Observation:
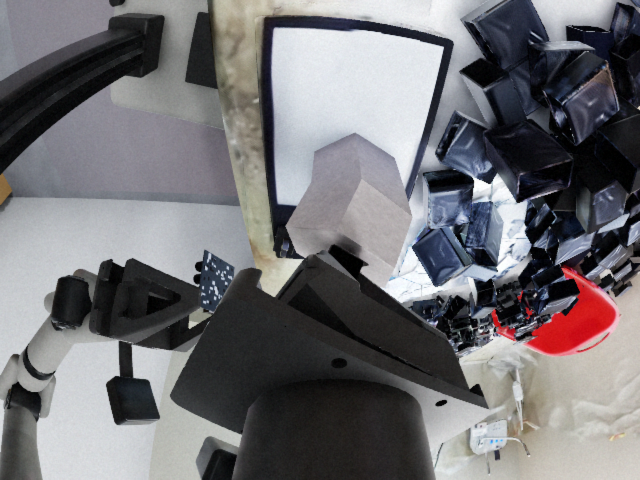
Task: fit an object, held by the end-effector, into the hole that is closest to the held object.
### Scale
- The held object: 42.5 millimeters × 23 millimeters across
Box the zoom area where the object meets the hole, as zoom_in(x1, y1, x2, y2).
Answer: zoom_in(280, 150, 410, 280)
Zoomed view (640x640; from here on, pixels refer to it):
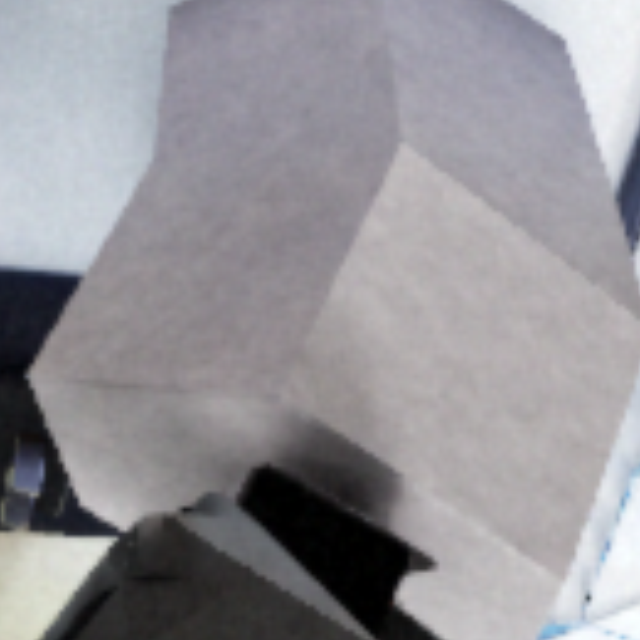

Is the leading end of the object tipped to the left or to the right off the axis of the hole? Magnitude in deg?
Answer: 1° right

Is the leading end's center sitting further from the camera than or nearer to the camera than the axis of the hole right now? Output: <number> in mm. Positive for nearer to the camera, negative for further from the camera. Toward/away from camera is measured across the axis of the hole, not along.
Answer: 3
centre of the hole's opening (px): (287, 541)

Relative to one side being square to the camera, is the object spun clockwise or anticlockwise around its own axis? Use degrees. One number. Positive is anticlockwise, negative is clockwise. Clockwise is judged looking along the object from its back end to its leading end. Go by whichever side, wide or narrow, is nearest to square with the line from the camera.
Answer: -11
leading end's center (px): (287, 540)
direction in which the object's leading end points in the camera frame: [0.43, -0.82, 0.37]

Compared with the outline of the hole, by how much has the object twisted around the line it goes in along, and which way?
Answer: Anticlockwise, 8°.

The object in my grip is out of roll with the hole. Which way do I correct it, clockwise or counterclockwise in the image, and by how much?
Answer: Clockwise, by 8°.
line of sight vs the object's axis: 70°
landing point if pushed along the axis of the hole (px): (289, 535)

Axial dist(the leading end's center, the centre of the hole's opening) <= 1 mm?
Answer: yes

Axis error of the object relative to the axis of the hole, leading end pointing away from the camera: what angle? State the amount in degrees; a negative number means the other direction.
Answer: 1
